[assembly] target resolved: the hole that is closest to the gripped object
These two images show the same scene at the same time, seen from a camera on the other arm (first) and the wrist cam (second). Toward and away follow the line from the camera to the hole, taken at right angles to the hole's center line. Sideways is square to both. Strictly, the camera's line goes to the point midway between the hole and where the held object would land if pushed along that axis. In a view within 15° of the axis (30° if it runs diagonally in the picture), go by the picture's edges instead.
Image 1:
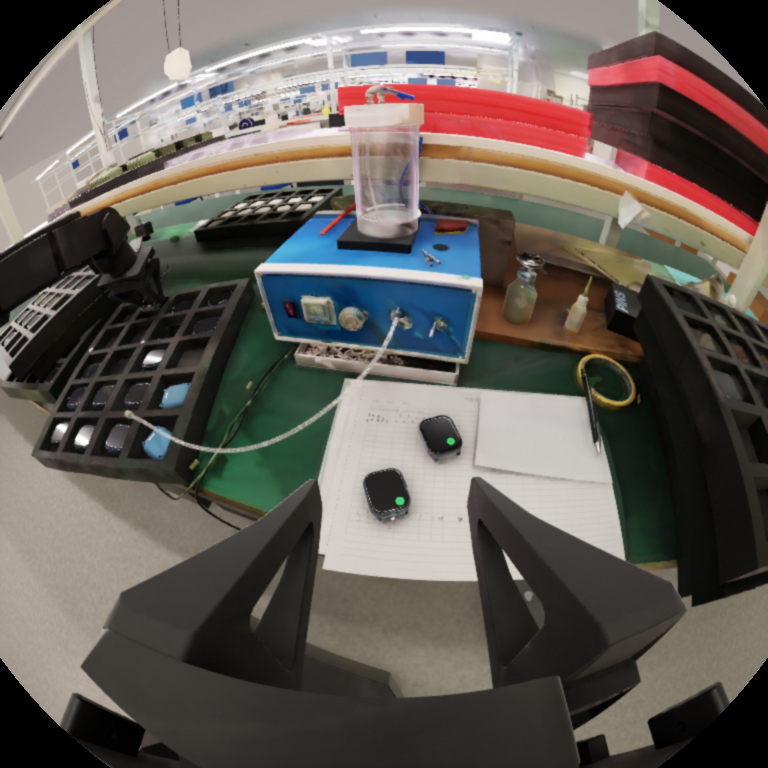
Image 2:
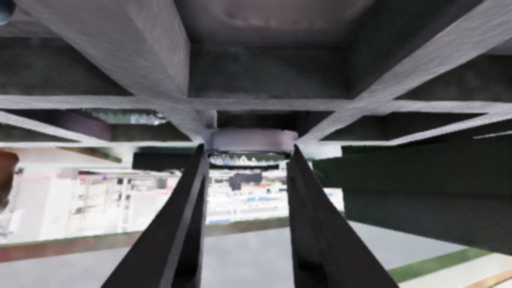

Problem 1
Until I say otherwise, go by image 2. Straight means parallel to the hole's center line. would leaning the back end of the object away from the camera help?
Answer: yes
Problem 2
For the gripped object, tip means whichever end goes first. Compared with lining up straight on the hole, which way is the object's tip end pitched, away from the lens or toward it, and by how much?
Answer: Away from the lens, 4°
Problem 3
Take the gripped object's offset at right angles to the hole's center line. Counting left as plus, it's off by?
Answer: 7.0 mm
